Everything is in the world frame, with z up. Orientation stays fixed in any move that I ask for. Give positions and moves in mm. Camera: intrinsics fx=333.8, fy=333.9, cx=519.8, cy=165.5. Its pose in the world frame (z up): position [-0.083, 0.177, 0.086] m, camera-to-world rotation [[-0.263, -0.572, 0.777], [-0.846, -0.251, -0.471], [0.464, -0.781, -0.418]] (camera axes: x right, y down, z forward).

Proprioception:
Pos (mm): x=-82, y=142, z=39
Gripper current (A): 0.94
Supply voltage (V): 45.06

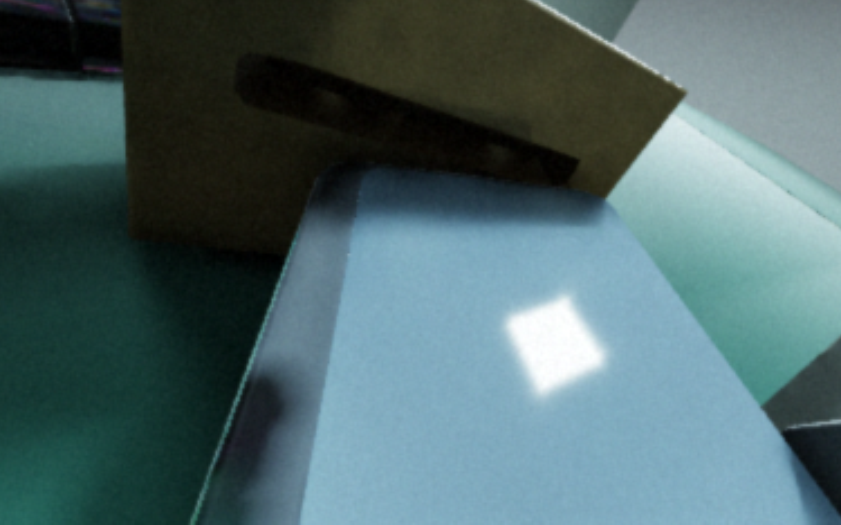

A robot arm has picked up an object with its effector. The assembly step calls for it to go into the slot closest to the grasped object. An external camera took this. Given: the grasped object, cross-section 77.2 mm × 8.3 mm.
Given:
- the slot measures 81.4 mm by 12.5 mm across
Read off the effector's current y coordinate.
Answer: 142 mm

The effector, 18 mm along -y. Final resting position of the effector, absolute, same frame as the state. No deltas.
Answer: x=-82, y=124, z=39

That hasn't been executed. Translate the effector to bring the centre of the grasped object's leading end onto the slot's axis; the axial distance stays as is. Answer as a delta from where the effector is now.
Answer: x=0, y=15, z=11
